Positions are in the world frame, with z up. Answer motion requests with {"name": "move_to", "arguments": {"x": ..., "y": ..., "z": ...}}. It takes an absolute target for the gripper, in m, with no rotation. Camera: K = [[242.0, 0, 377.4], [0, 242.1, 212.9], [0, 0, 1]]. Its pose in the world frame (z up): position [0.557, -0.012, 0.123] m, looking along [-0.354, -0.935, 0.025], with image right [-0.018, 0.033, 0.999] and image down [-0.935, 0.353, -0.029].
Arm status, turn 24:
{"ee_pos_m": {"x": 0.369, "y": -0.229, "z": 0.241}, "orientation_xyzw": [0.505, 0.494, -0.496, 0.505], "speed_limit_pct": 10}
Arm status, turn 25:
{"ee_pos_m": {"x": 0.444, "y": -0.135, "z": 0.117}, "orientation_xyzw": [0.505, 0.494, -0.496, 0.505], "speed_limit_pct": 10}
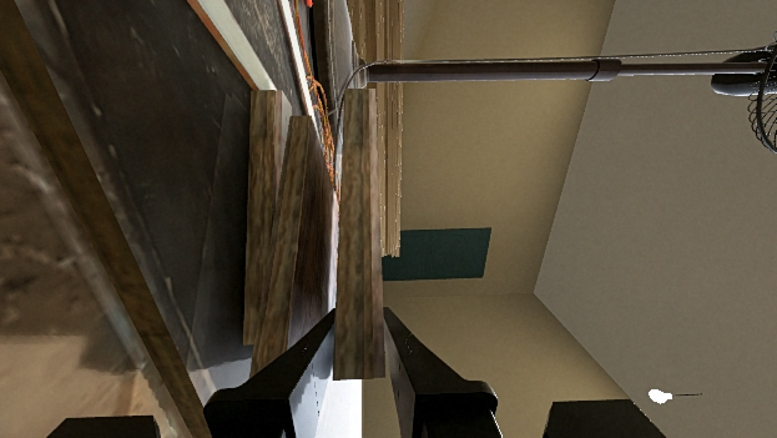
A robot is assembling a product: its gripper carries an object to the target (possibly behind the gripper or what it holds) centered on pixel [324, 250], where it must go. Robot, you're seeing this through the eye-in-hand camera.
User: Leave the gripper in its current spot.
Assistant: {"name": "move_to", "arguments": {"x": 0.444, "y": -0.135, "z": 0.117}}
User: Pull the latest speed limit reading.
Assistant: 10%
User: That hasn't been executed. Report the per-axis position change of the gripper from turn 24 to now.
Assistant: {"x": 0.075, "y": 0.094, "z": -0.124}
